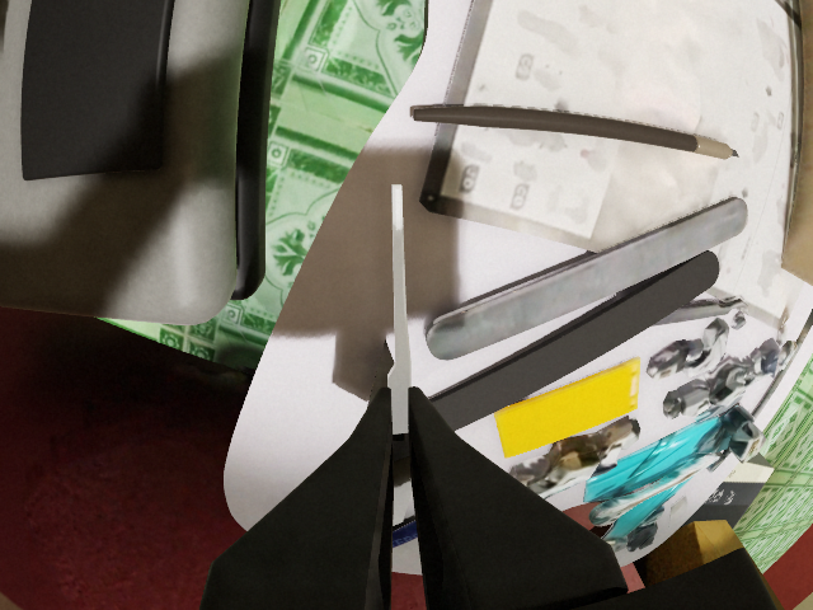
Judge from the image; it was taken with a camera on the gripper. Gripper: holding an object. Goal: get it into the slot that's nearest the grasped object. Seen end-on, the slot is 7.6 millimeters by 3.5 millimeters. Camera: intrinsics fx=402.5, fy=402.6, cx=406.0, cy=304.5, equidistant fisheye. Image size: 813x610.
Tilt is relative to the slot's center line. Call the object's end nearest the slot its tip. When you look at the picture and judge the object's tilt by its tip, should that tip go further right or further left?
The tip should go further left.
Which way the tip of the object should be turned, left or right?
It should be turned to the left.
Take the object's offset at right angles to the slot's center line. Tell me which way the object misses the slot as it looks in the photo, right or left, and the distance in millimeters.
Right, 2.0 millimeters
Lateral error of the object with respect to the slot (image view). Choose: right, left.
Right
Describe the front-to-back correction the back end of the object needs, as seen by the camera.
Leaning away from the camera
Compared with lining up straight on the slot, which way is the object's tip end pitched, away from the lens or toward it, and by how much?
Away from the lens, 5°
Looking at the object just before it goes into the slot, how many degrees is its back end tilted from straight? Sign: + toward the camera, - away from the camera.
+5°
